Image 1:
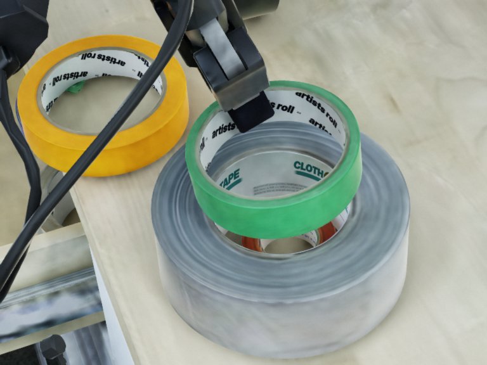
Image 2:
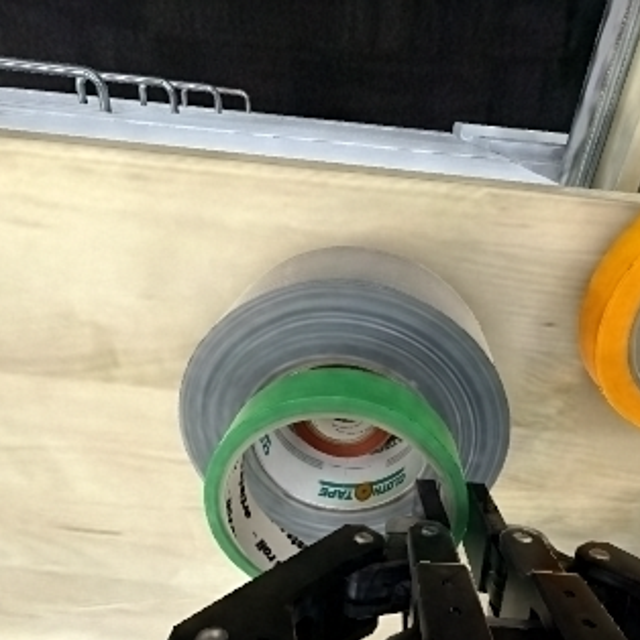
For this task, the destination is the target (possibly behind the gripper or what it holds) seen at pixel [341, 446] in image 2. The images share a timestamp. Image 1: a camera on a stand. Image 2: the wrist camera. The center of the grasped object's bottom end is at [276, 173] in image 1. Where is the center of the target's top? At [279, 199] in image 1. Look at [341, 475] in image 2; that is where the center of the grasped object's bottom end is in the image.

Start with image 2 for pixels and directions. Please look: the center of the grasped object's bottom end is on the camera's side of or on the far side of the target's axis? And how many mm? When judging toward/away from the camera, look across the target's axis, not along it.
1 mm to the camera's side
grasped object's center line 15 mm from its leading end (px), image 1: [273, 154]
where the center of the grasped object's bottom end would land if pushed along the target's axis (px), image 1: [277, 197]
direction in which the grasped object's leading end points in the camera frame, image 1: [0.14, 0.66, 0.74]
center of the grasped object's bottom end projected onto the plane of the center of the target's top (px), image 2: [346, 446]
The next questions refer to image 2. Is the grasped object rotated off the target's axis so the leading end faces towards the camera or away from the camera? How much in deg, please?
6° away
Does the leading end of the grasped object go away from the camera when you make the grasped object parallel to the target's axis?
no
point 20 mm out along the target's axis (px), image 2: [335, 476]
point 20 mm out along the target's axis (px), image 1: [279, 174]
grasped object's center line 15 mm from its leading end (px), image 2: [337, 499]
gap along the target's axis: 19 mm
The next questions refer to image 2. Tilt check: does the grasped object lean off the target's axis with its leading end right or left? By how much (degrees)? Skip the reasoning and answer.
1° left
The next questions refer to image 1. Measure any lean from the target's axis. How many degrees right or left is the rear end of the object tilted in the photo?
5° left.
